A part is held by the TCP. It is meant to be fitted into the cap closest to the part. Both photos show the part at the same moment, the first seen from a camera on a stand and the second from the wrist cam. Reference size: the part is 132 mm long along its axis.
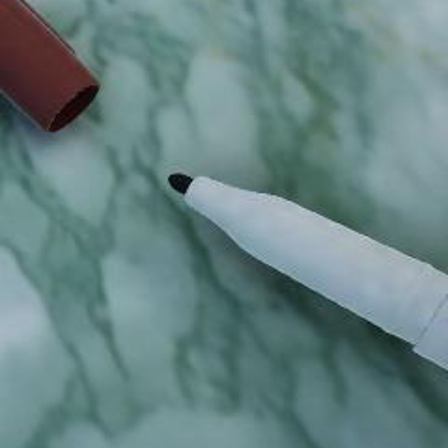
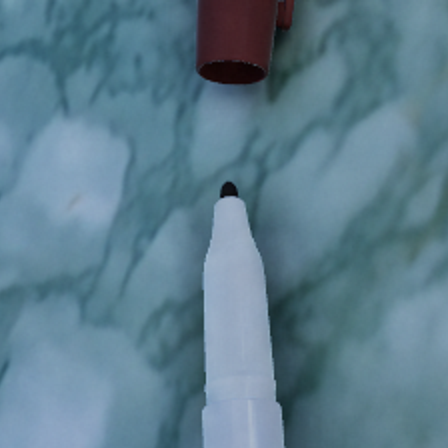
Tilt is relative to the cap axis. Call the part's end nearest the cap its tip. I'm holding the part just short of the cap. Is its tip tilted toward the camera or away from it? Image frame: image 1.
Away from the camera.

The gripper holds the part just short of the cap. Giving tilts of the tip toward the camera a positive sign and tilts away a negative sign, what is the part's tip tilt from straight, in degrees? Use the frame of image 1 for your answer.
-8.7°

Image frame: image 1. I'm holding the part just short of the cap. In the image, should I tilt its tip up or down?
Up

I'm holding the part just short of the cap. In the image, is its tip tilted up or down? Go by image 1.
Down

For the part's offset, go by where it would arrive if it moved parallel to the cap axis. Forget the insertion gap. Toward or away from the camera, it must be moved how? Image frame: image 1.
Away from the camera

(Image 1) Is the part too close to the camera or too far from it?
Too close

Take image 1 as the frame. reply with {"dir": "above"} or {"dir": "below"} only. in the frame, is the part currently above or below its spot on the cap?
{"dir": "above"}

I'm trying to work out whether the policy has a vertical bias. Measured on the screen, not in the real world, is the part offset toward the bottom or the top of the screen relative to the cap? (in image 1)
Top
